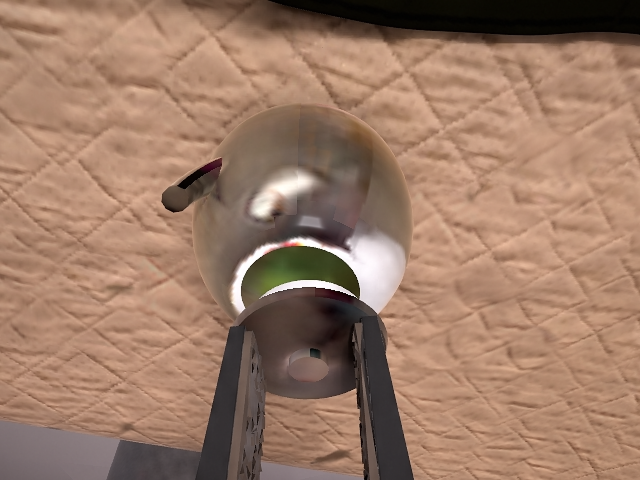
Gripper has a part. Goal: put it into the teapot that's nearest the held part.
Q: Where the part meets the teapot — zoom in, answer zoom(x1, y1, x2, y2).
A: zoom(210, 150, 430, 370)
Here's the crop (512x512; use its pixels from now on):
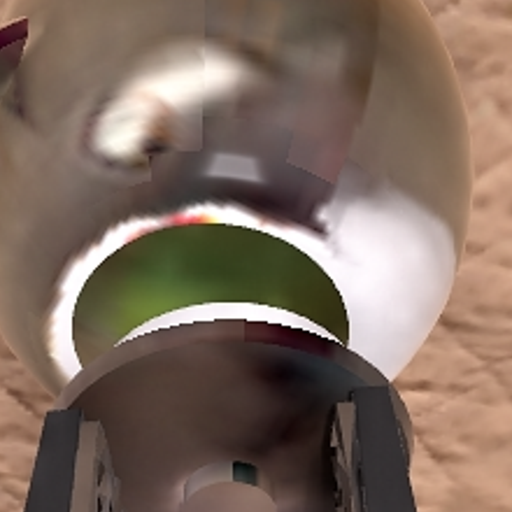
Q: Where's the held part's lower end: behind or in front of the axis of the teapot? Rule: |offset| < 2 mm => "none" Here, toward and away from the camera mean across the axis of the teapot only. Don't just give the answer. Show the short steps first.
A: Leading end at x=229, y=403, teapot at x=210, y=335
Gap along the axis ≈ 17.4 mm
Pushed straight in, it lands at x=231, y=317
Its miss has a component of 18.5 px toward the viewer
Scale that way ≈ 5.43 px/mm
Offset = 18.5 / 5.43 = 3.4 mm
=> In front
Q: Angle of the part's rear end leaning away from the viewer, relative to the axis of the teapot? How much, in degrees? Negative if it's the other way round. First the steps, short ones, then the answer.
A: If it were straight, the part would be seen about 43° from end-on
It's seen about 47° from end-on
Its rear end leans 47 - 43 = 4° away from the viewer, so its leading end points toward the viewer
=> 4
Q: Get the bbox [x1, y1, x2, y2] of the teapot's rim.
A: [71, 221, 349, 436]
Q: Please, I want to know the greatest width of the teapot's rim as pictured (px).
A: 279 px
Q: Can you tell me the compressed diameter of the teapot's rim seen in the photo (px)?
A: 213 px
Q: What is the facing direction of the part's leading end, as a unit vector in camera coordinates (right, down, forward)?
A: [-0.02, -0.61, 0.79]
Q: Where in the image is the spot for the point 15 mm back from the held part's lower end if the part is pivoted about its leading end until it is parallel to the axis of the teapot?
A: x=227, y=490
